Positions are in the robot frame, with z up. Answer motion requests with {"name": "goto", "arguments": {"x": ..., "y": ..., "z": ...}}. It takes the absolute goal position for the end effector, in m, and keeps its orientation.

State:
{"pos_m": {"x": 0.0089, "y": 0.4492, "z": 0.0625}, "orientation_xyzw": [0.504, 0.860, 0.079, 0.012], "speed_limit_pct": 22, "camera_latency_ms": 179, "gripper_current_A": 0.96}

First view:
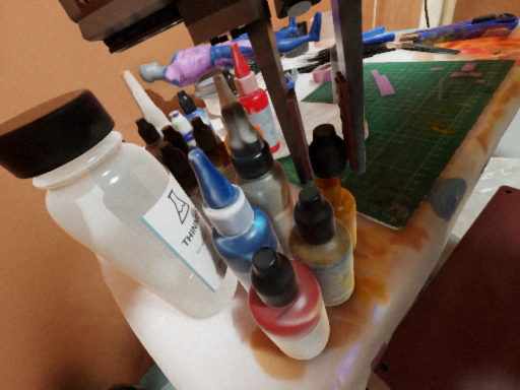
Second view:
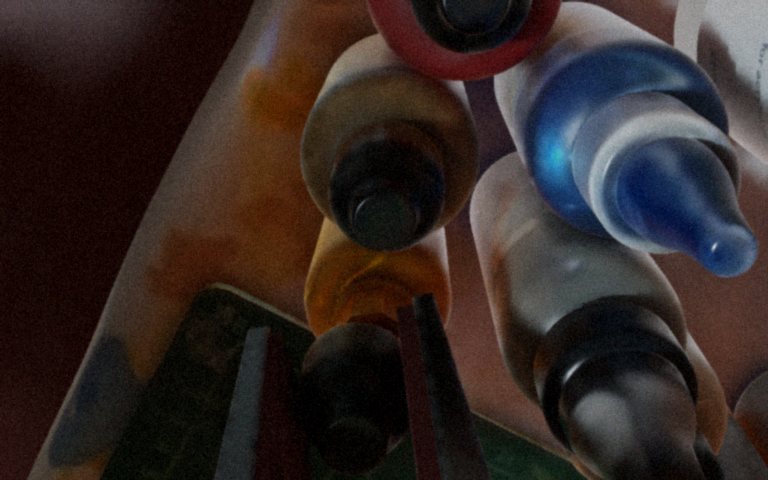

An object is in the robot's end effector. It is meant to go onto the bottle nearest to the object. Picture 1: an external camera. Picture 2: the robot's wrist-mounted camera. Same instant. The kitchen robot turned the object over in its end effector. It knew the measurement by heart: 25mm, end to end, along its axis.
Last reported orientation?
[0.504, 0.860, 0.079, 0.012]
